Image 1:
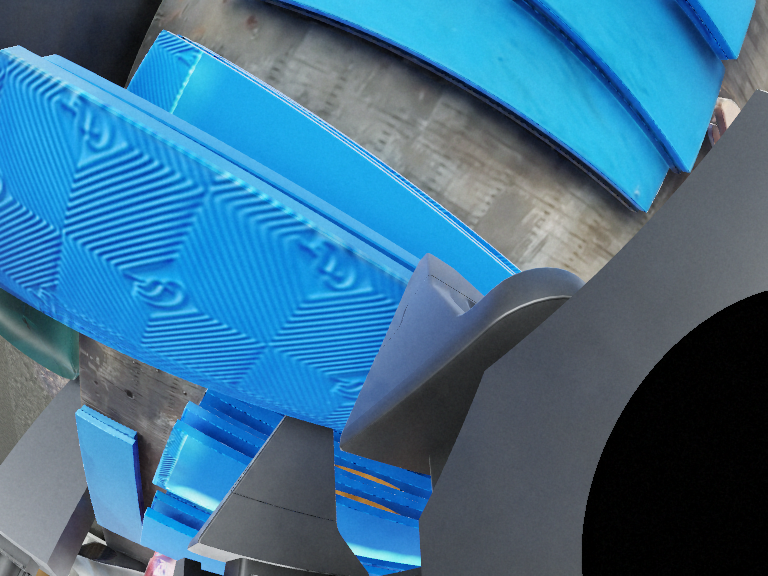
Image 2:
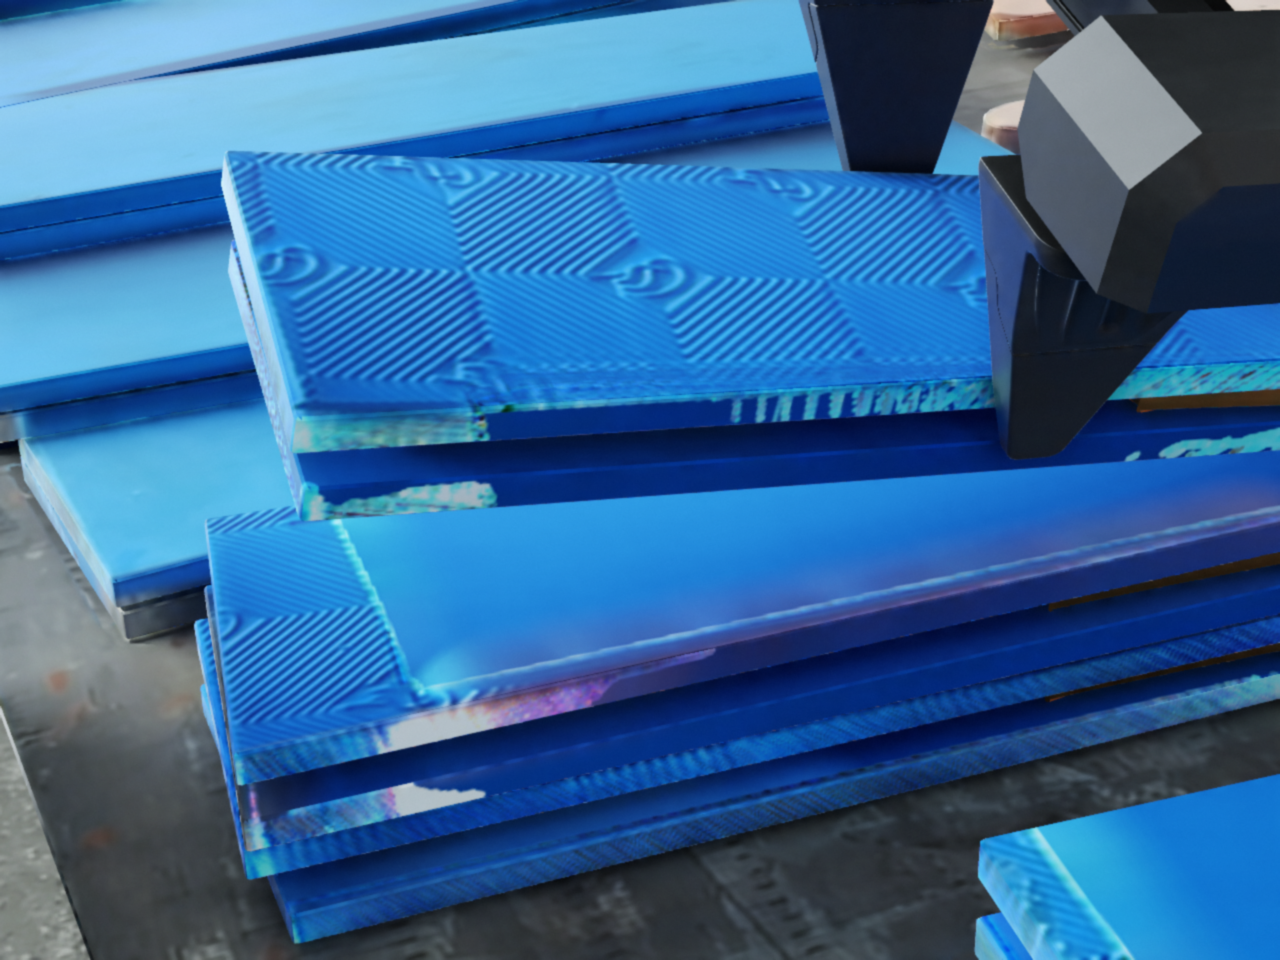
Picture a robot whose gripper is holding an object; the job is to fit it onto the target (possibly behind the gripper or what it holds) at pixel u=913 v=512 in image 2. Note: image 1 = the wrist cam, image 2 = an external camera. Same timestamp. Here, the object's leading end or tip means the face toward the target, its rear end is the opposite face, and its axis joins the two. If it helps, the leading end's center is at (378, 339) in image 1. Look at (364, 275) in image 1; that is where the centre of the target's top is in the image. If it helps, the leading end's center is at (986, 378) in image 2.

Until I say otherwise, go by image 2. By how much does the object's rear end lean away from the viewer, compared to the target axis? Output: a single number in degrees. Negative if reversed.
-4
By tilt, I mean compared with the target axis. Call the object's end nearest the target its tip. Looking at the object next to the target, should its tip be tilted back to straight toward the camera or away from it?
Its tip should be tilted back toward the camera.
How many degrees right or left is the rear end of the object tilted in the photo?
13° right.
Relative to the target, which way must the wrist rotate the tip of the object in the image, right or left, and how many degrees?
Right, 13 degrees
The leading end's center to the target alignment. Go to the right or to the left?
Left
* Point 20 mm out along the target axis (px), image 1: (363, 295)
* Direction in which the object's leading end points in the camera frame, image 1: [-0.08, -0.61, 0.79]
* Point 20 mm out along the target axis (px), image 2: (917, 427)
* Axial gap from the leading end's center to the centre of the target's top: 32.5 mm
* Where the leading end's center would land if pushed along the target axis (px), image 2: (977, 518)
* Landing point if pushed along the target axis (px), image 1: (377, 300)
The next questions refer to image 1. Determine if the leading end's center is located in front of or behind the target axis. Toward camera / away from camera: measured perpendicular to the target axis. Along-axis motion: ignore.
Behind
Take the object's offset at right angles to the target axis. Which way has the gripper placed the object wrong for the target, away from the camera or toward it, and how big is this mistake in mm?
Away from the camera, 11.8 mm.
